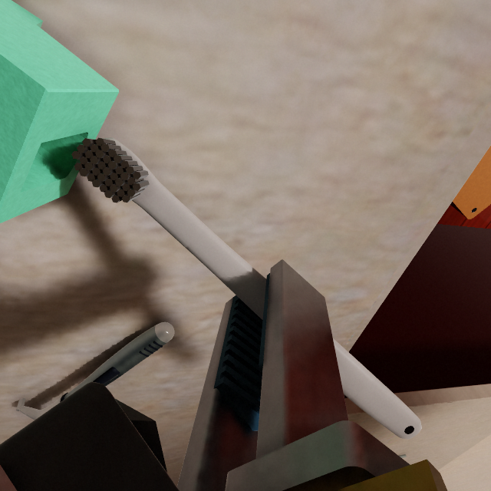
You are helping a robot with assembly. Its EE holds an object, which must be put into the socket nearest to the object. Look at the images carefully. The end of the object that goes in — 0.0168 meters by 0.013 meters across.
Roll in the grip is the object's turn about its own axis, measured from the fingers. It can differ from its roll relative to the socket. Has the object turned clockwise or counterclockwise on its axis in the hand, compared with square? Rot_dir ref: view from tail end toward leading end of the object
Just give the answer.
Clockwise

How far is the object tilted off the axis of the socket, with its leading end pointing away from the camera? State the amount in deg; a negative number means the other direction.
-6

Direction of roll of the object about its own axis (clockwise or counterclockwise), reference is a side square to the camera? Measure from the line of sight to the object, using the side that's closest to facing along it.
Counterclockwise

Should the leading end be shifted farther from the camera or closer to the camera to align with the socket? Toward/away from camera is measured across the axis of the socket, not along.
Closer

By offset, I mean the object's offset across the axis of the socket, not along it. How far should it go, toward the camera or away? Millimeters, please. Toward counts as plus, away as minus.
+4.5 mm

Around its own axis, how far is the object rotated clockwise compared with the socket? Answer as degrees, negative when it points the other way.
15

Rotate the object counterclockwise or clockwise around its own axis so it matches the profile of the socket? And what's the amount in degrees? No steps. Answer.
Counterclockwise, 15°

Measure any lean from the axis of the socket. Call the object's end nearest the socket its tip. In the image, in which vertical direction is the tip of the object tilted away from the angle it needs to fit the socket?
Up

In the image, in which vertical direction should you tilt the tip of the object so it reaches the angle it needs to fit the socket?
Down
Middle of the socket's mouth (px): (57, 161)
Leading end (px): (85, 143)
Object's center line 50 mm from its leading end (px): (209, 253)
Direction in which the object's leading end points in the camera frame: [-0.71, -0.66, -0.23]
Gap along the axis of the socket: 1.2 mm
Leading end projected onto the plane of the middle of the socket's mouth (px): (82, 140)
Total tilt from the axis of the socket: 8°
